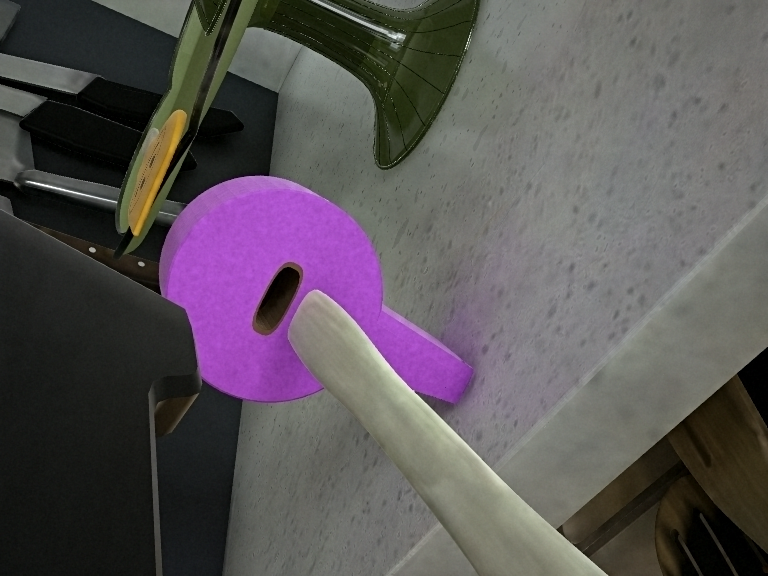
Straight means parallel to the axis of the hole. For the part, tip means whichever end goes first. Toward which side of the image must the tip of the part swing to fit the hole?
Right
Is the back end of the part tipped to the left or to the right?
right
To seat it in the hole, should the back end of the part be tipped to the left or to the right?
left
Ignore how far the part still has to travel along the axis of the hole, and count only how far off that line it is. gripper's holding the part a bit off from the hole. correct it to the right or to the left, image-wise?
to the left
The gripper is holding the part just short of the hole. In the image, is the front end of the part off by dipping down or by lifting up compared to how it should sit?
up
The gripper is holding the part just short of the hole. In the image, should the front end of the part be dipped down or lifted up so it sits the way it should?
down
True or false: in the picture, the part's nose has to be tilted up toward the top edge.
False
